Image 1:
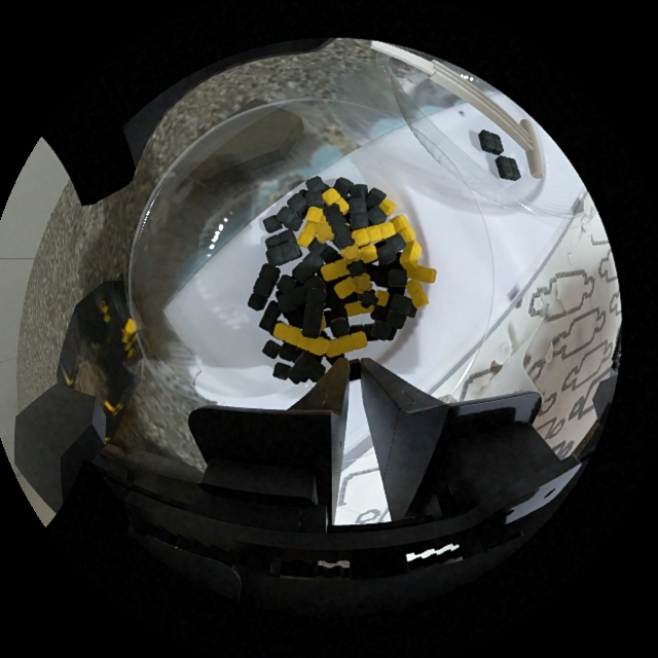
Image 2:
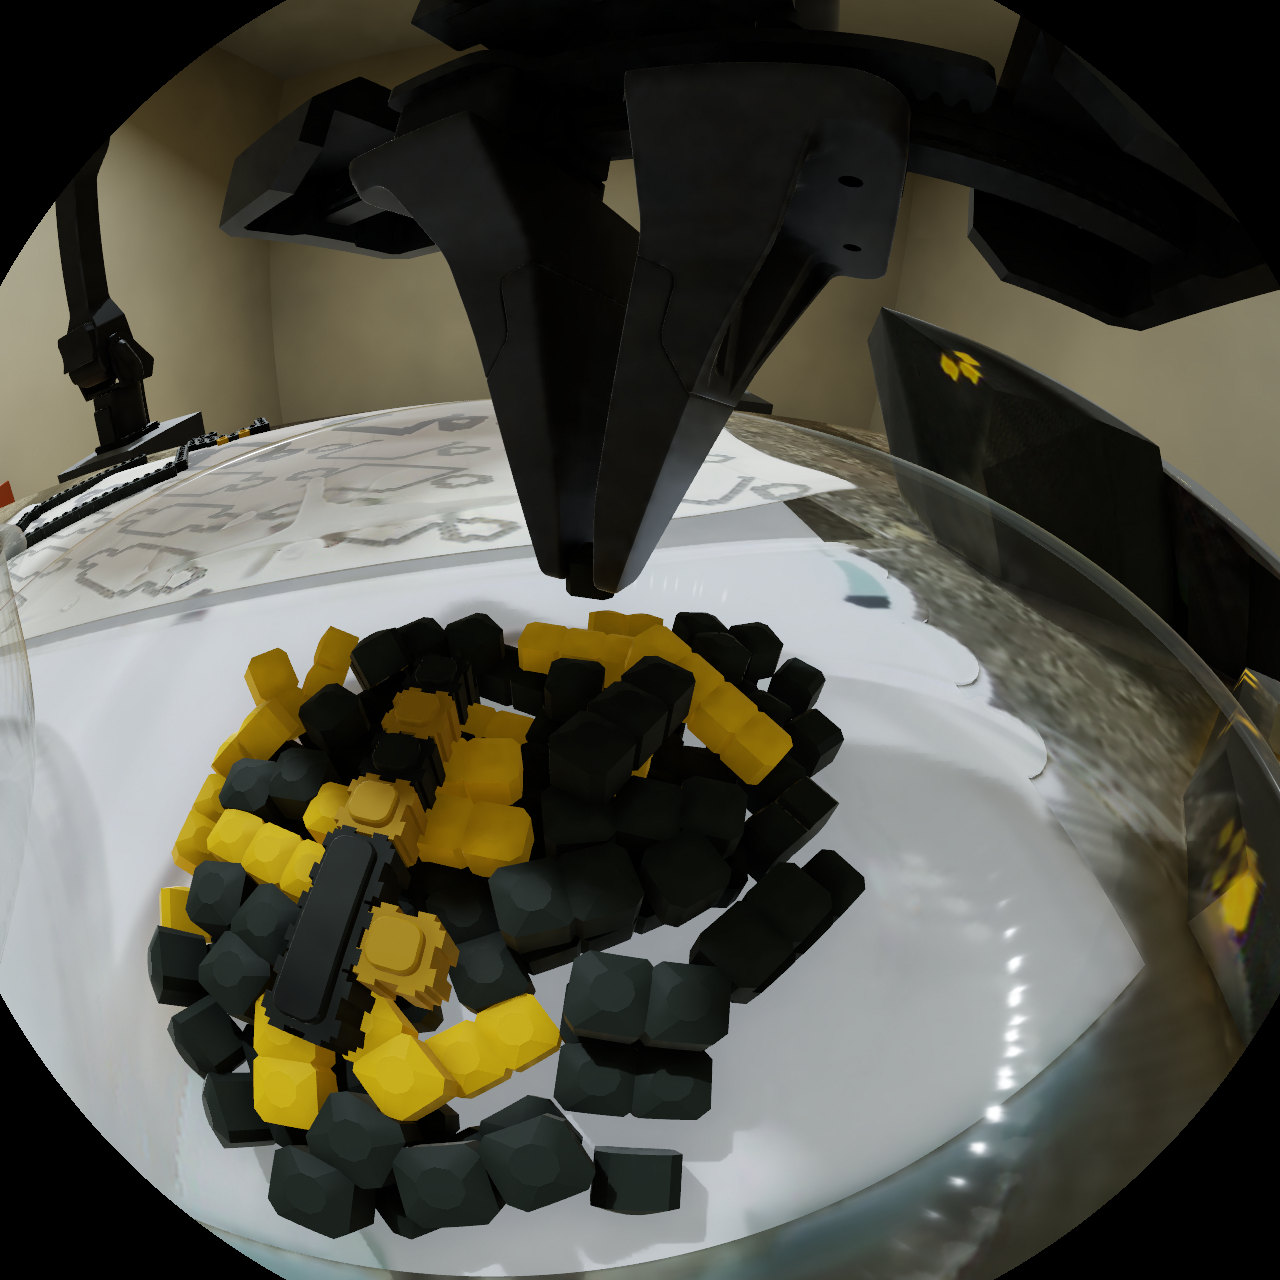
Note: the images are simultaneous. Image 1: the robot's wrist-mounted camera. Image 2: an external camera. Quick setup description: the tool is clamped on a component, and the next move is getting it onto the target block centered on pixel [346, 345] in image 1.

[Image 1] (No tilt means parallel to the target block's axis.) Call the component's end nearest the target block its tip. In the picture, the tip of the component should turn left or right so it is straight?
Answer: right
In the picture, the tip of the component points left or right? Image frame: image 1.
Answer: left
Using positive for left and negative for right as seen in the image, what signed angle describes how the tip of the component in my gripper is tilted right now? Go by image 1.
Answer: 2.7°
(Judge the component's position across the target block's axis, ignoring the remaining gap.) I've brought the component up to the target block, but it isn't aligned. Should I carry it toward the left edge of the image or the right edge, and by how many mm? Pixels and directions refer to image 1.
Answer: The left edge, 2.4 mm
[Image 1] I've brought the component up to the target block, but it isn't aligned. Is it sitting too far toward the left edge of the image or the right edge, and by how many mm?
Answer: The right edge, 2.4 mm
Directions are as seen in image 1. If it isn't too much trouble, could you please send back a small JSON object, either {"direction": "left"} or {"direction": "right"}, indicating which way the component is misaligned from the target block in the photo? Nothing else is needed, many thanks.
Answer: {"direction": "right"}
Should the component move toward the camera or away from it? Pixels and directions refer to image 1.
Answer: toward
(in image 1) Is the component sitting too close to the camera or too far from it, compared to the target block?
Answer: Too far
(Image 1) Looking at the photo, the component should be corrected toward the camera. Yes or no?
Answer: Yes
